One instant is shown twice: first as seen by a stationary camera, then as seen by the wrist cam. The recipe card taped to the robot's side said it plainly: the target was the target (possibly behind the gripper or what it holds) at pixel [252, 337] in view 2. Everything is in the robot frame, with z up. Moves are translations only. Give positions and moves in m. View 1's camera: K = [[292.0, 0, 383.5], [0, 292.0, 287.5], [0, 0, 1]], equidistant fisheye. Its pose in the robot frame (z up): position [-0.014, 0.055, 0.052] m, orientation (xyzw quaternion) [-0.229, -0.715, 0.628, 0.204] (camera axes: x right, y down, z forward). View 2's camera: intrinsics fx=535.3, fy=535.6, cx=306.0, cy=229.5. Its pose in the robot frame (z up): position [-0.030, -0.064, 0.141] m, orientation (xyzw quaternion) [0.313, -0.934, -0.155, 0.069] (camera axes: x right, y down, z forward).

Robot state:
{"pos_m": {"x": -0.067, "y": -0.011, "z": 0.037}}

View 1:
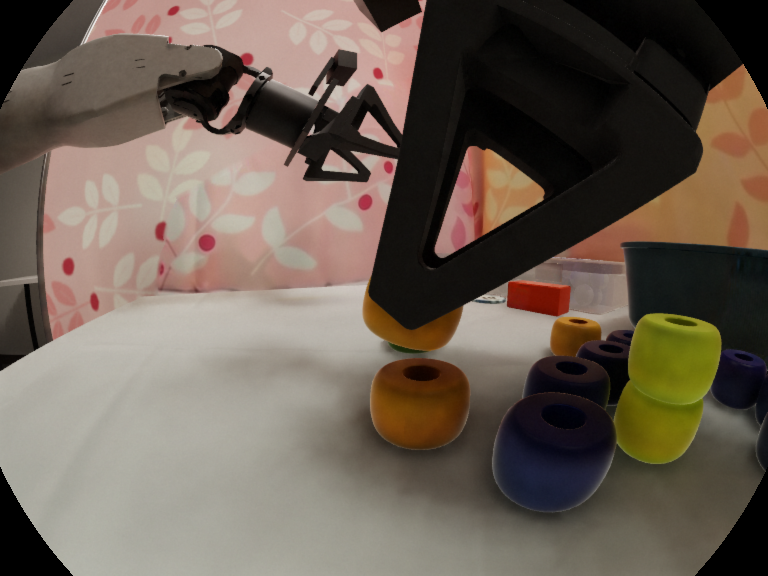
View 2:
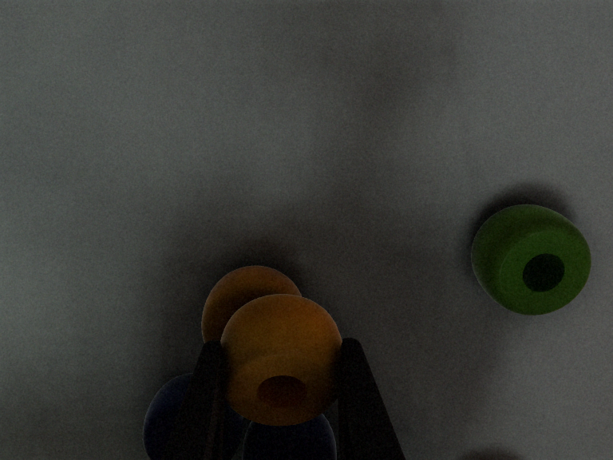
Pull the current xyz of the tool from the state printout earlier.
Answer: {"x": -0.067, "y": -0.011, "z": 0.037}
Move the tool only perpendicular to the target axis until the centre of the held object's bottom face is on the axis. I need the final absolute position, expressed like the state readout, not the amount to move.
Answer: {"x": -0.065, "y": -0.001, "z": 0.037}
